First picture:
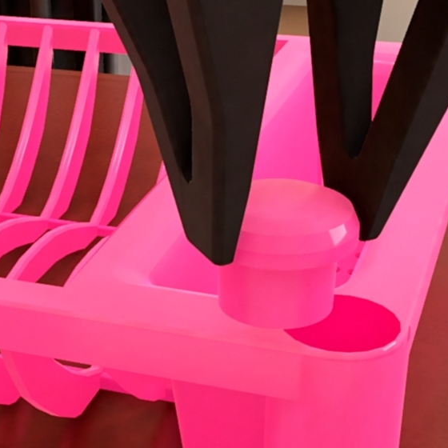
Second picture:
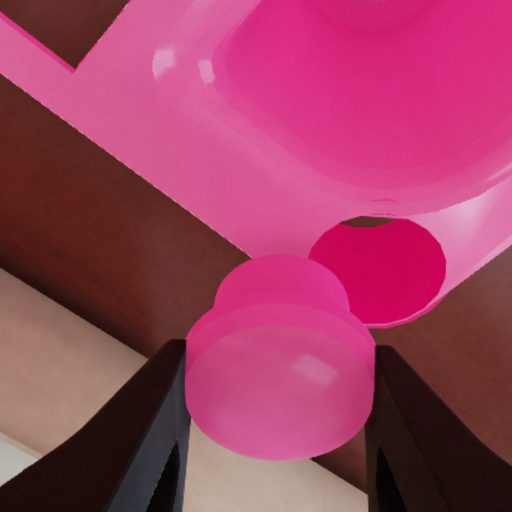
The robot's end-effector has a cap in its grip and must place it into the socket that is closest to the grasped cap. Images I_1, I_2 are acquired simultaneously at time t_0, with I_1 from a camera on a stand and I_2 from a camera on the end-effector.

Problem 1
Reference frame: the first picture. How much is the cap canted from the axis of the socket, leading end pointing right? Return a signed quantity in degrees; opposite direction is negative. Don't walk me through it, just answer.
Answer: -0.2
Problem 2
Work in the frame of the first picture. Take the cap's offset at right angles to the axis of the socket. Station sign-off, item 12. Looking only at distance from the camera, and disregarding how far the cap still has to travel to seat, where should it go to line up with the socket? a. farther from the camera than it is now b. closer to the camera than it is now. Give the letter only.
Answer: a
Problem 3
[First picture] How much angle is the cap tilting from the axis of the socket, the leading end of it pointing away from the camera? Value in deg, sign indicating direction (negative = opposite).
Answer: -0.8
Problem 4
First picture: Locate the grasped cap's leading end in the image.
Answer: [275, 301]
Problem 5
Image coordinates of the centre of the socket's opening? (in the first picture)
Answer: [339, 322]
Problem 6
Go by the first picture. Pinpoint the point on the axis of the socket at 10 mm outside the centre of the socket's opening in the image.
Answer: [342, 278]
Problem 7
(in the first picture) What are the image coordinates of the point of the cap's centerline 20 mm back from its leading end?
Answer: [279, 206]
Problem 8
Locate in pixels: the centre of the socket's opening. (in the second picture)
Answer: [375, 271]
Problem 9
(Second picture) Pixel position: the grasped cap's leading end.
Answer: [281, 309]
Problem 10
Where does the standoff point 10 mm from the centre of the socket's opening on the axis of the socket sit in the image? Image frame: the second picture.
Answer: [379, 308]
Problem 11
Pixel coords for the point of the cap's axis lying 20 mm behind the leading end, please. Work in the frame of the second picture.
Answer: [279, 397]
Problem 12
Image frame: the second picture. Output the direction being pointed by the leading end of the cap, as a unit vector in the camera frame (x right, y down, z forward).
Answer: [0.02, -0.56, 0.83]
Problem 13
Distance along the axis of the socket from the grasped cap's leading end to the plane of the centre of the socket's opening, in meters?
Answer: 0.0090 m
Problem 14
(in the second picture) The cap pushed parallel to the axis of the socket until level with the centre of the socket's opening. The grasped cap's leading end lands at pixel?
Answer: [283, 275]
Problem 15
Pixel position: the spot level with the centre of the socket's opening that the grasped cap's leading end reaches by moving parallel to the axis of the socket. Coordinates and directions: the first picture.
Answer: [273, 342]
